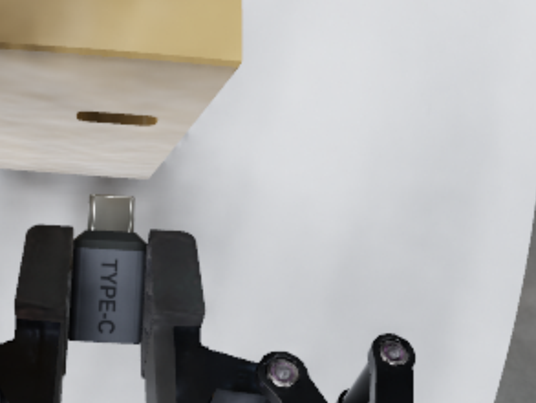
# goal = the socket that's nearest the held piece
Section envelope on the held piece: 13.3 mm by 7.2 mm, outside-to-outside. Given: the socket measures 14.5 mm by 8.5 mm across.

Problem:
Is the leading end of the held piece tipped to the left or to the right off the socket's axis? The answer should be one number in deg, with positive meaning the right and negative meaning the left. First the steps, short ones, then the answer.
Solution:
Leading end at x=112, y=195
20 mm back along its center line: x=106, y=308
If it were straight, that would be at x=105, y=307
The difference has a component of 1.4 px to the right
At about 5.69 px/mm, that's 1.4 / 5.69 = 0.2 mm
Its tail end leans asin(0.2 / 20) = 1° that way, so its leading end points to the left
=> -1

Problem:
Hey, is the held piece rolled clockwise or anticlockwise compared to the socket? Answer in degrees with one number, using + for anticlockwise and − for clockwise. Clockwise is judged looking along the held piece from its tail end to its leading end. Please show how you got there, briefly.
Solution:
Across its leading end, its midline runs from x=89, y=194 to x=135, y=197
Matched to the socket, that would run from x=89, y=194 to x=135, y=197
So it's rolled about 0°
=> 0
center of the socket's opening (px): x=117, y=118
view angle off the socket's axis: 77°
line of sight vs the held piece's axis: 82°
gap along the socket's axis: 13.6 mm
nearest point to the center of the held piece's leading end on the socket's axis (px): x=112, y=194
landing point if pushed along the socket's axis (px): x=117, y=121
